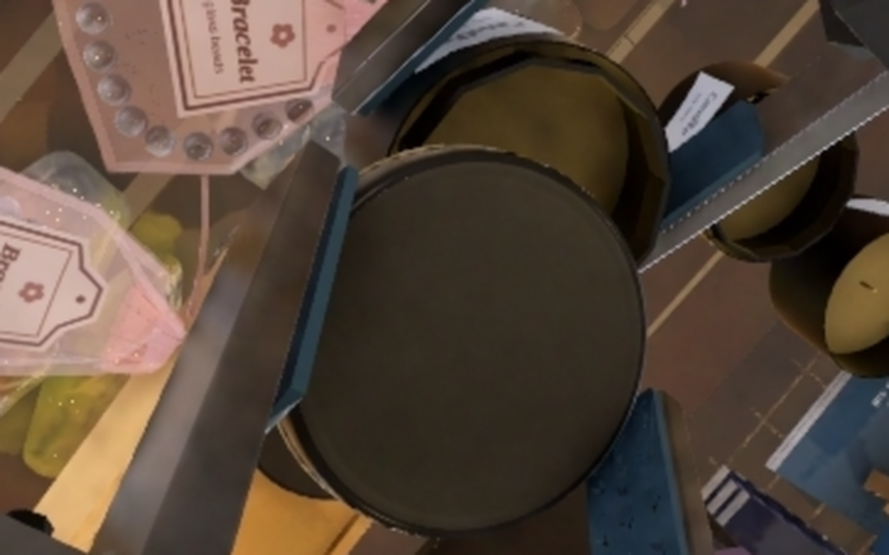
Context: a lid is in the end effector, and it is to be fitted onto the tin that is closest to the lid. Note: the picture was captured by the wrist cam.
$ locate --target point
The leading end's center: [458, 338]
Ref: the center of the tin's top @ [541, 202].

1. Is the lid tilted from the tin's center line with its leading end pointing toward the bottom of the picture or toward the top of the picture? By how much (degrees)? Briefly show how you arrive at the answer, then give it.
Leading end at [458, 338]
10 mm back along its center line: [479, 347]
If it were straight, that would be at [474, 364]
The difference has a component of 14.6 px toward the top of the picture
At about 5.32 px/mm, that's 14.6 / 5.32 = 2.7 mm
Its back end leans asin(2.7 / 10) = 16° that way, so its leading end points toward the bottom of the picture
Answer: 16 degrees down

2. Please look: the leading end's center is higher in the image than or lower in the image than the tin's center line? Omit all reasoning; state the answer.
Lower

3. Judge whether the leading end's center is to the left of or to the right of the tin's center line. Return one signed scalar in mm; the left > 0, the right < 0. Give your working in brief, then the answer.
Leading end at [458, 338], tin at [541, 202]
Gap along the axis ≈ 30.0 mm
Pushed straight on, it lands at [418, 272]
Its miss has a component of 125.4 px to the left
Scale that way ≈ 4.82 px/mm
Offset = 125.4 / 4.82 = 26.0 mm
Answer: 26.0

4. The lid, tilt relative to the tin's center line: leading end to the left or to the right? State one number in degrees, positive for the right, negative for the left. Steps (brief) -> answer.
Leading end at [458, 338]
10 mm back along its center line: [479, 347]
If it were straight, that would be at [474, 364]
The difference has a component of 6.5 px to the right
At about 5.88 px/mm, that's 6.5 / 5.88 = 1.1 mm
Its back end leans asin(1.1 / 10) = 6° that way, so its leading end points to the left
Answer: -6

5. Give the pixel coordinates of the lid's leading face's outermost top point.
[431, 145]

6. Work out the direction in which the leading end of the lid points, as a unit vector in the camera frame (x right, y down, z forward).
[-0.43, -0.09, 0.90]

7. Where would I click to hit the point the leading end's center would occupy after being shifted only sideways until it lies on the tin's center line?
[597, 257]
